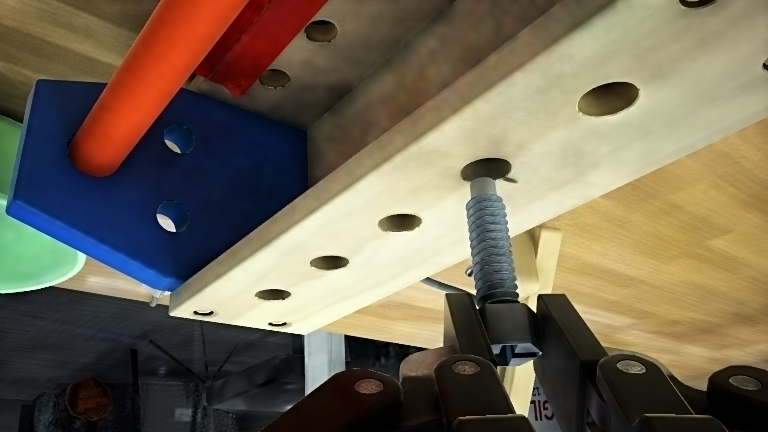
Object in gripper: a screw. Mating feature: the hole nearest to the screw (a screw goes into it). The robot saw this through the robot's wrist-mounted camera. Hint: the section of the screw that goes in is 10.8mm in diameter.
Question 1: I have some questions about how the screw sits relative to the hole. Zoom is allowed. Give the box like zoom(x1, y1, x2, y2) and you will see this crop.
zoom(370, 140, 590, 360)
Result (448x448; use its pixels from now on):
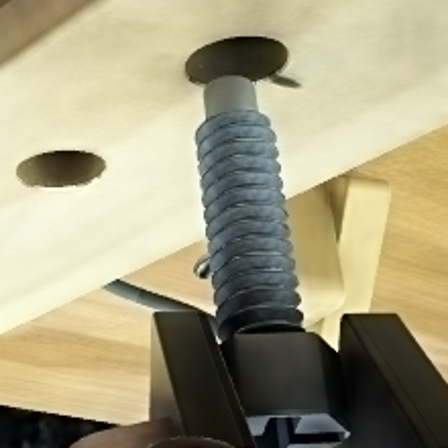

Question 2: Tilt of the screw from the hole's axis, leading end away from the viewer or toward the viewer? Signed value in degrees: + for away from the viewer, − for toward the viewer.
+6

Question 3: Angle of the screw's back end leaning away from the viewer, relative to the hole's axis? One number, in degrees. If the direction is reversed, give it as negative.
-6

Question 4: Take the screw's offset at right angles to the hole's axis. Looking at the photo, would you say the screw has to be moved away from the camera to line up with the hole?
No

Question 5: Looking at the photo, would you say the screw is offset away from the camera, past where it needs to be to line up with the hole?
Yes
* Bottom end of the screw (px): (228, 88)
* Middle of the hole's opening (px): (236, 63)
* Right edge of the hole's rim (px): (288, 55)
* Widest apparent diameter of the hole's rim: 104 px
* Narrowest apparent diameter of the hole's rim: 49 px
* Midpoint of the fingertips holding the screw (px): (270, 388)
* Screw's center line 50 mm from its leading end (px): (274, 429)
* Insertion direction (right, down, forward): [-0.06, -0.90, 0.44]
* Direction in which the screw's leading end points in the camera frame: [-0.03, -0.85, 0.52]
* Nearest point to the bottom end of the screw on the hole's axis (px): (239, 79)
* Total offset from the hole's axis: 2.7 mm
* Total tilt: 6 deg
